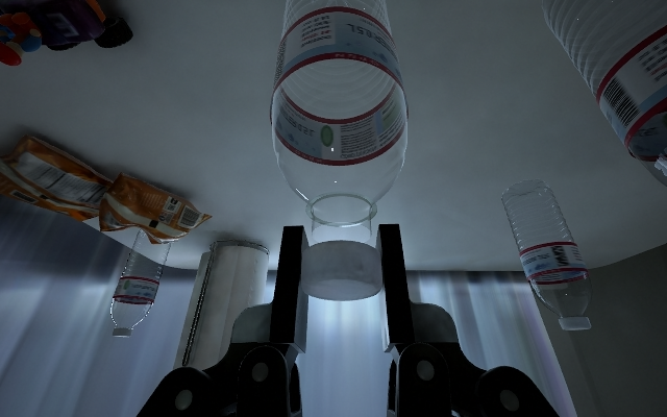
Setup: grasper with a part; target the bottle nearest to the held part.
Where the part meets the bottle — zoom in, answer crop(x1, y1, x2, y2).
crop(240, 190, 390, 340)
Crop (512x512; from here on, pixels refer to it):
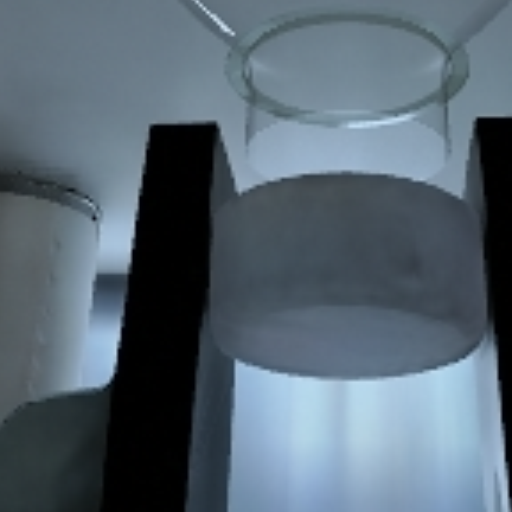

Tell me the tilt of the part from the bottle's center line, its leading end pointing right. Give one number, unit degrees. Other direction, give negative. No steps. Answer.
0

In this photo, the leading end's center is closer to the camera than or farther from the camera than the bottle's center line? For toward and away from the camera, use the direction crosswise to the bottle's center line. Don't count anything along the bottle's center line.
closer

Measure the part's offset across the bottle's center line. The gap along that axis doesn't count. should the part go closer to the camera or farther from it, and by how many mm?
farther from the camera, 2.0 mm

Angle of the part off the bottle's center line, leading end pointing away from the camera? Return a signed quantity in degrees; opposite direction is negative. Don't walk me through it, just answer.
4

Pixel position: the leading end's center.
(346, 232)

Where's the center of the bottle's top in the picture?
(347, 156)

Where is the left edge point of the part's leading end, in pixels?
(208, 232)

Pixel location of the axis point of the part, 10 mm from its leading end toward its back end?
(346, 328)

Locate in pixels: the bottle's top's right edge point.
(450, 156)

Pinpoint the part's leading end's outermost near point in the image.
(345, 169)

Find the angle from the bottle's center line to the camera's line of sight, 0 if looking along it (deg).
66 degrees

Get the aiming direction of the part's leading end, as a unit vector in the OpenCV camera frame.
[0.02, -0.83, 0.55]

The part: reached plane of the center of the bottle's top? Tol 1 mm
no

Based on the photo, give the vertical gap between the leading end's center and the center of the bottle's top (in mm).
9.4 mm

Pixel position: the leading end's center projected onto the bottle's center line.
(347, 238)

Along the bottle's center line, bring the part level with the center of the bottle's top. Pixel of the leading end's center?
(345, 149)
